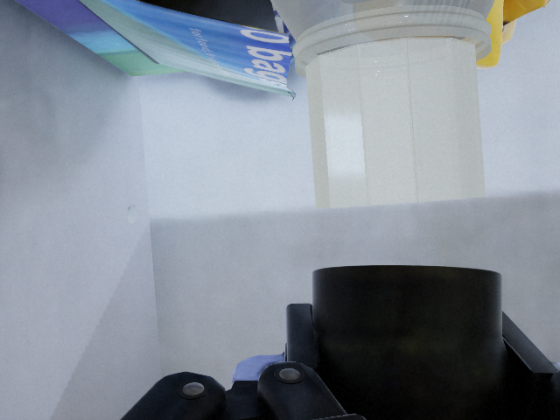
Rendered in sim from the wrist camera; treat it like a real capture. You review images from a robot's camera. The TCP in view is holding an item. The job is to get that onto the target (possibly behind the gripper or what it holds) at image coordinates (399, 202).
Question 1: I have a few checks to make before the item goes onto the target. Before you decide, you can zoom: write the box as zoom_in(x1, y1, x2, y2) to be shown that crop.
zoom_in(210, 110, 520, 420)
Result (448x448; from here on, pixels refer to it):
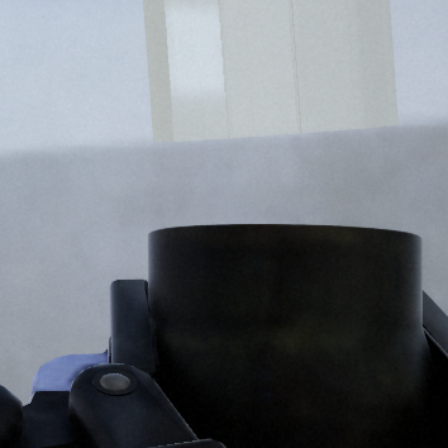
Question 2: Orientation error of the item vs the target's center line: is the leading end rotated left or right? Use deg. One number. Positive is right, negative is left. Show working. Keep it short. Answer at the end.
Leading end at (281, 235)
30 mm back along its center line: (284, 412)
If it were straight, that would be at (293, 404)
The difference has a component of 9.8 px left
At about 5.91 px/mm, that's 9.8 / 5.91 = 1.7 mm
Its back end leans asin(1.7 / 30) = 3° that way, so its leading end points right
Answer: 3
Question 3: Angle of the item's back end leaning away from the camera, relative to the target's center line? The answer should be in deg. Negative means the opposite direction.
-12
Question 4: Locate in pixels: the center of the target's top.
(273, 133)
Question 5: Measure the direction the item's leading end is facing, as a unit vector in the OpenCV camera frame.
[0.02, -0.98, 0.18]
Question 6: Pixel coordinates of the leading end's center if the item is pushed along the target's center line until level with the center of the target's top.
(273, 133)
